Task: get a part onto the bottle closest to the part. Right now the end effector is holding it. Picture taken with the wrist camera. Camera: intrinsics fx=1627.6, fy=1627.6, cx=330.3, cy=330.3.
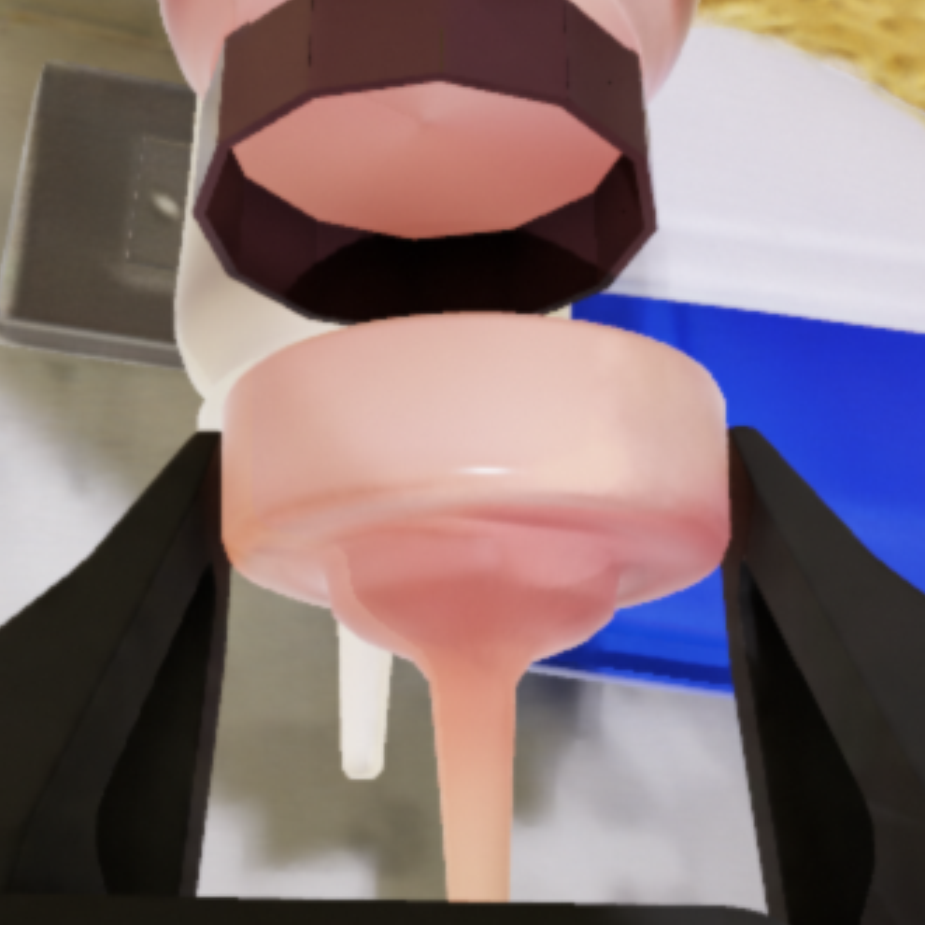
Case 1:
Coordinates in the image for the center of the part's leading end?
(470, 411)
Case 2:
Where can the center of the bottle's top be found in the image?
(424, 223)
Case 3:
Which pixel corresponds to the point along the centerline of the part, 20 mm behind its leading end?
(473, 593)
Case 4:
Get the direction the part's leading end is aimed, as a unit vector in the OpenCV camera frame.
[0.02, -0.92, 0.38]
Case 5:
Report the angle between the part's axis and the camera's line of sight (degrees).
70.3
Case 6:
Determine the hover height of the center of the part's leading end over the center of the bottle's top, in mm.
17
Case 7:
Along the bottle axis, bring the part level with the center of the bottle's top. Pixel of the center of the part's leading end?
(468, 275)
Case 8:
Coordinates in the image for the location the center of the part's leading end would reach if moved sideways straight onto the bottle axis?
(424, 363)
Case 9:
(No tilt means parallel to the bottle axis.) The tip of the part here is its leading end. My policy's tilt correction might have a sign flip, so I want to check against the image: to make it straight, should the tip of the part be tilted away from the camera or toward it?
The tip should be tilted away from the camera.
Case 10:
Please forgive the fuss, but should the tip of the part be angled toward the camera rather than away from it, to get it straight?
No
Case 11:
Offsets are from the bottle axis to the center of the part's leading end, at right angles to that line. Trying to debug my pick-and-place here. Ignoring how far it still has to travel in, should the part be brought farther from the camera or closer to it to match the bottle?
Closer
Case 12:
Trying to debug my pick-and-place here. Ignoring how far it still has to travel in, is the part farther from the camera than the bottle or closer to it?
Farther
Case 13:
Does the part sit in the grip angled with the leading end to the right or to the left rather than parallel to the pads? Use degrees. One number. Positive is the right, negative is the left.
-0.2
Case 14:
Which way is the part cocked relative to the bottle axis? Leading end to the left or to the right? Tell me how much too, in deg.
0.4° left
